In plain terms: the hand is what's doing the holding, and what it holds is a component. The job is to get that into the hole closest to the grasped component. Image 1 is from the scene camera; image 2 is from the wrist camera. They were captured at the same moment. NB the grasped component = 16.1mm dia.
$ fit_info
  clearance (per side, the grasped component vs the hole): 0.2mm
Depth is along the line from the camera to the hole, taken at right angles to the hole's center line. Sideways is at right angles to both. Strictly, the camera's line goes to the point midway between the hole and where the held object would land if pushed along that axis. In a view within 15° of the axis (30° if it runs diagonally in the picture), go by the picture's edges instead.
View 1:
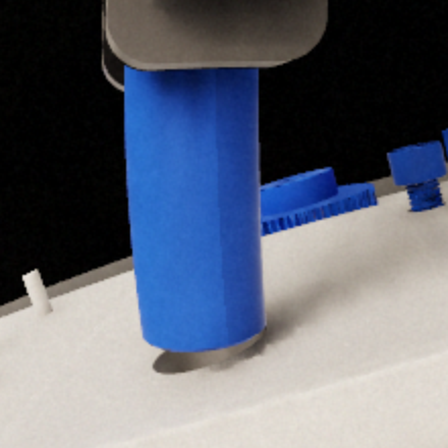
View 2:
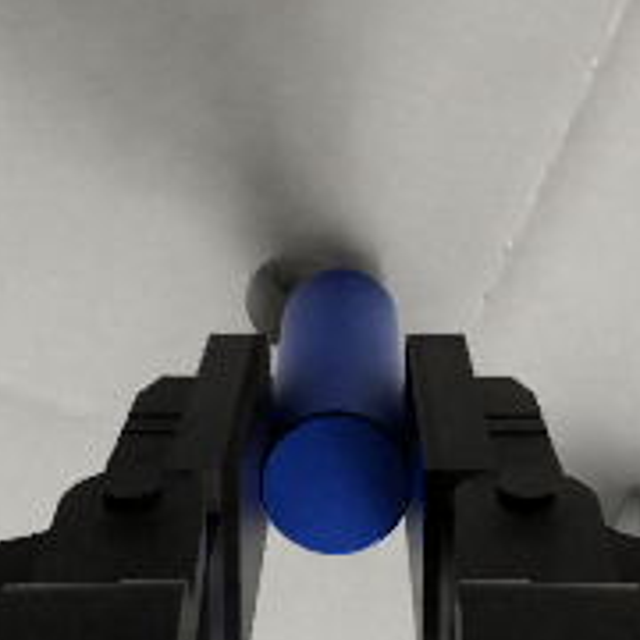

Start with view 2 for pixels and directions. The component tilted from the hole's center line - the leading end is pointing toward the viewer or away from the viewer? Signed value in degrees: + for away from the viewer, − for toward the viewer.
14
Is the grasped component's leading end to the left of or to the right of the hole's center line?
Right
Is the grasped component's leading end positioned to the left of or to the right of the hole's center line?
Right
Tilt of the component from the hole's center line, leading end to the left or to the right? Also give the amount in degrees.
2° left
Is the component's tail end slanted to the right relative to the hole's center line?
Yes
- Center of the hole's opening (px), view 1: [209, 344]
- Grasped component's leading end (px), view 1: [204, 330]
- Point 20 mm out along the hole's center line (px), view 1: [162, 205]
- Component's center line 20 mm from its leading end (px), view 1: [193, 171]
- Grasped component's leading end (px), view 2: [340, 322]
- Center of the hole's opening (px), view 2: [303, 304]
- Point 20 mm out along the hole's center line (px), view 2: [286, 388]
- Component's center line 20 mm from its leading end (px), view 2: [338, 377]
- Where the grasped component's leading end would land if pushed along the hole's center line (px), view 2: [342, 308]
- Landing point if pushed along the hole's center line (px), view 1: [213, 355]
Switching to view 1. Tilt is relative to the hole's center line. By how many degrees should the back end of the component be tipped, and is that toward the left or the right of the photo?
14°, toward the left.
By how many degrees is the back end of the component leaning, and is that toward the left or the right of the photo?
14°, toward the right.
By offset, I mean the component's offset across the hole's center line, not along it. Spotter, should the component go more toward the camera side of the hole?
No
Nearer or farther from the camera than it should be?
nearer
